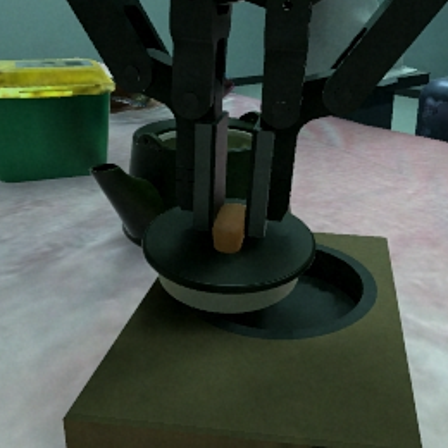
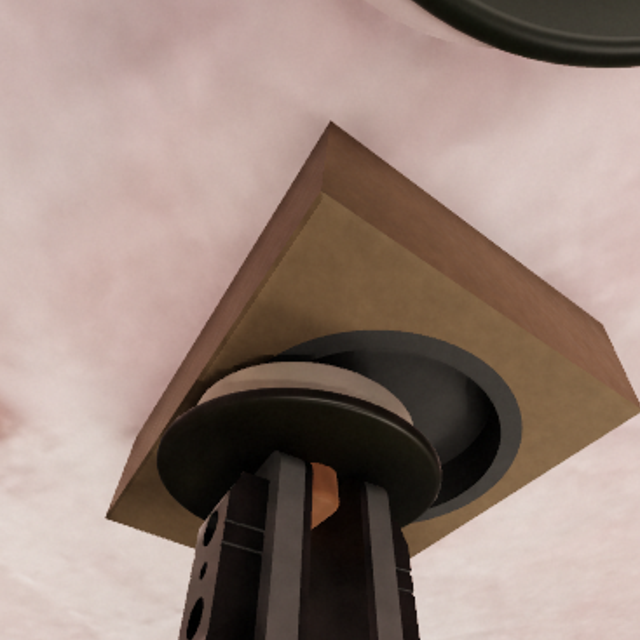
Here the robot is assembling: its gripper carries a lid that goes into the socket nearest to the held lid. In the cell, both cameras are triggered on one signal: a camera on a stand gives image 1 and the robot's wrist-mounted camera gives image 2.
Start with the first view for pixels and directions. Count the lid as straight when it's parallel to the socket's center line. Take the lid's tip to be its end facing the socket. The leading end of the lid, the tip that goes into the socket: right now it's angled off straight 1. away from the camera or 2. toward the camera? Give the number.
1

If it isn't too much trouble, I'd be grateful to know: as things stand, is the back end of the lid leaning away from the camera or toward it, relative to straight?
Toward

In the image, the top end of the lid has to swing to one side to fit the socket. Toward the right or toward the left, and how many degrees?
Toward the left, 3°

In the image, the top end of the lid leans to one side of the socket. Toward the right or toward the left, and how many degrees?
Toward the right, 3°

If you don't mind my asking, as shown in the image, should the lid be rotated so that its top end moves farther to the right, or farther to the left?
Its top end should move 3° farther to the left.

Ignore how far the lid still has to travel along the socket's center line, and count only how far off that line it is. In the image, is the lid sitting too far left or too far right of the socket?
Left

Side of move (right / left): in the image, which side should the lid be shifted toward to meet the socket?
Right

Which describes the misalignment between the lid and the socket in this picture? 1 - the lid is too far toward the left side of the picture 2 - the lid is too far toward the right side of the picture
1
